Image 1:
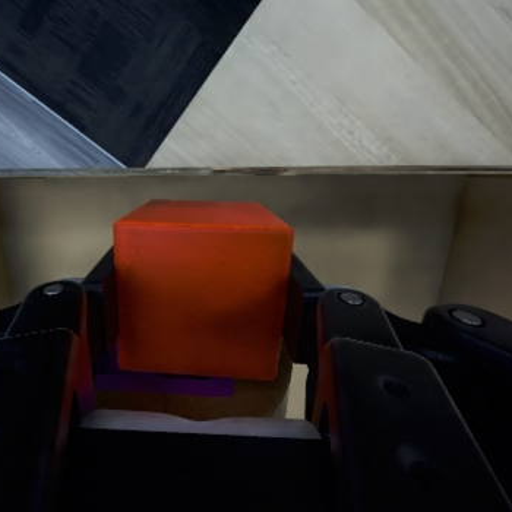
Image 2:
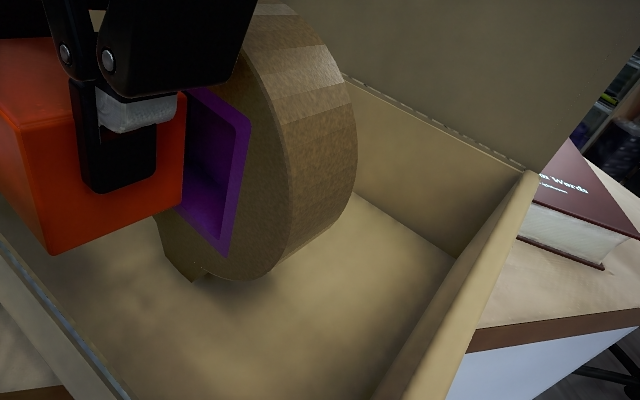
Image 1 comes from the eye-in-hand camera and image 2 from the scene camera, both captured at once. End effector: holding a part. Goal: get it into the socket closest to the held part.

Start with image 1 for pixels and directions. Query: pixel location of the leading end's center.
(198, 330)
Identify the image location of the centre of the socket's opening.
(147, 327)
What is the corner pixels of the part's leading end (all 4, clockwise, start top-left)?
(149, 298), (251, 303), (277, 383), (116, 372)
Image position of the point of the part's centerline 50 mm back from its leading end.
(203, 210)
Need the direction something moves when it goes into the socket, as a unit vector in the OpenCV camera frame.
[-0.03, 0.97, 0.25]
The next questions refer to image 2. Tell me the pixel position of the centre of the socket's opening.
(182, 154)
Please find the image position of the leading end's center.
(147, 122)
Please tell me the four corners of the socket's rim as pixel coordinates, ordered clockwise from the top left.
(140, 57), (236, 128), (219, 242), (144, 172)
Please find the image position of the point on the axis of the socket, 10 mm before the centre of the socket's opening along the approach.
(159, 161)
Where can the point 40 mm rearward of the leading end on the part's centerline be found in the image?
(36, 149)
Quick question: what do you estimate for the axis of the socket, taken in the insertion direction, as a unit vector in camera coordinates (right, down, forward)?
[0.61, -0.37, 0.71]
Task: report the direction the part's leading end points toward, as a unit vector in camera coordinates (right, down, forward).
[0.61, -0.37, 0.70]
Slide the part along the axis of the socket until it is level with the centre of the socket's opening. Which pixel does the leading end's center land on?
(150, 122)
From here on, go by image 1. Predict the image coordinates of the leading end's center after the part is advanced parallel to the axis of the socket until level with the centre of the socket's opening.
(198, 333)
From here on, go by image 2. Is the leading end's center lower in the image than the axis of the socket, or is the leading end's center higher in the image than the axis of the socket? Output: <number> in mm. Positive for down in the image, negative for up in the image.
-15.7
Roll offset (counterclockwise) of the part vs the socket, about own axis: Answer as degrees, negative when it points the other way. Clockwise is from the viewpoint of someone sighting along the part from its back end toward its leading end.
-1
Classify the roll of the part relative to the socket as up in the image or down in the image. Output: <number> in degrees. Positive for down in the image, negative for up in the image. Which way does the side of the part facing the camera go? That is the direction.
1
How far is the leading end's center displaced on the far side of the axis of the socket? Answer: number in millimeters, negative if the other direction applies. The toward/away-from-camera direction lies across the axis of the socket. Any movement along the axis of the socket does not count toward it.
15.4
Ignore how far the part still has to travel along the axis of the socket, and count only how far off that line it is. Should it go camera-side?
Yes.
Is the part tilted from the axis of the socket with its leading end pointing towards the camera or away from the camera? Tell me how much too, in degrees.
0°
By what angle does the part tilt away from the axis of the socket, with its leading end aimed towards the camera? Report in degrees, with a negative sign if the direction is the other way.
0
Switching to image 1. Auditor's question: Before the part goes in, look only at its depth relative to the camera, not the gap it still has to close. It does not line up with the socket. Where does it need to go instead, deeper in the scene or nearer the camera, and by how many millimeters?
Deeper in the scene, 4.9 mm
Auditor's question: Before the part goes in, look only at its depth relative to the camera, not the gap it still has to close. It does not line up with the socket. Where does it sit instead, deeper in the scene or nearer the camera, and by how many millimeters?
Nearer the camera, 4.9 mm
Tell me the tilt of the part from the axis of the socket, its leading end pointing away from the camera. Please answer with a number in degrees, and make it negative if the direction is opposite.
-1
